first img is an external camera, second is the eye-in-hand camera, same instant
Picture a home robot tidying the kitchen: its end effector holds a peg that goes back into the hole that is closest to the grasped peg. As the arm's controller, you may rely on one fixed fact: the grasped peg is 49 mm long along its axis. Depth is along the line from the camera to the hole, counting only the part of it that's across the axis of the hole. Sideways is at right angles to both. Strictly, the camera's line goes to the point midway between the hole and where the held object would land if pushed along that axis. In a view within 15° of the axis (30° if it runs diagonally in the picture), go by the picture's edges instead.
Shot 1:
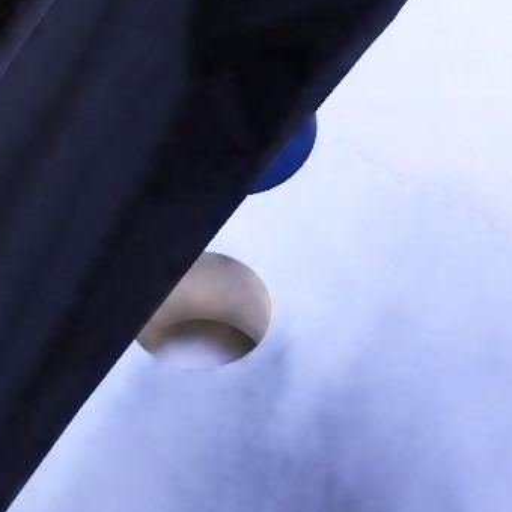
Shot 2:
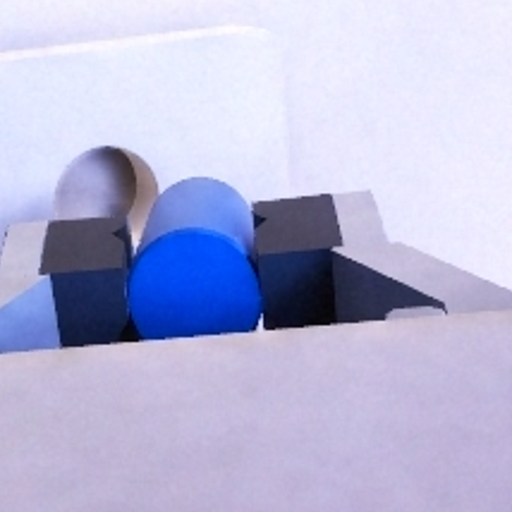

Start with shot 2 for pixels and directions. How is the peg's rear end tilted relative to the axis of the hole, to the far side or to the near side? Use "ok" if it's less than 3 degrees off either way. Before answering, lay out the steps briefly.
Leading end at (200, 229)
30 mm back along its center line: (197, 266)
If it were straight, that would be at (273, 272)
The difference has a component of 63.2 px to the near side
At about 7.43 px/mm, that's 63.2 / 7.43 = 8.5 mm
Its rear end leans asin(8.5 / 30) = 16° that way, so its leading end points to the far side
Answer: Near side

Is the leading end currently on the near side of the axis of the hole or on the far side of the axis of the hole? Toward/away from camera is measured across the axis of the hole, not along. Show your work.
Shot 2: leading end at (200, 229), hole at (107, 200)
Shot 1: leading end at (248, 133), hole at (199, 308)
Let g be the gap along the axis, d the offset away from shot 2's camera, and s the offset downward in shot 2
s ≈ -3.6 mm
In shot 2 it looks 13.7 mm out along the axis: 0.29 g + 0.96 d + 0.03 s = 13.7
In shot 1 it looks 19.2 mm out along the axis: 0.6 g + 0.24 d - 0.76 s = 19.2
Solving: g = 24.7 mm, d = 6.9 mm
Answer: Far side
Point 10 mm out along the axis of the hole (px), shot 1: (198, 255)
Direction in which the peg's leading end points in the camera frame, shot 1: [0.21, 0.42, 0.88]
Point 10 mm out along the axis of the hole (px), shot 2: (123, 210)
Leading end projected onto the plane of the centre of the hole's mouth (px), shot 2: (154, 202)
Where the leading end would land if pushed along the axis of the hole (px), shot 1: (245, 271)

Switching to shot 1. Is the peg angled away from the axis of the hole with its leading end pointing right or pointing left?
Right

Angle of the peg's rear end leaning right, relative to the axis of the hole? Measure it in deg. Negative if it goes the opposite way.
-13

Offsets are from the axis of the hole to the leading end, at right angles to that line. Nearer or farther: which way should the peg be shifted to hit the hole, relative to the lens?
Nearer

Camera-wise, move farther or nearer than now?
Nearer
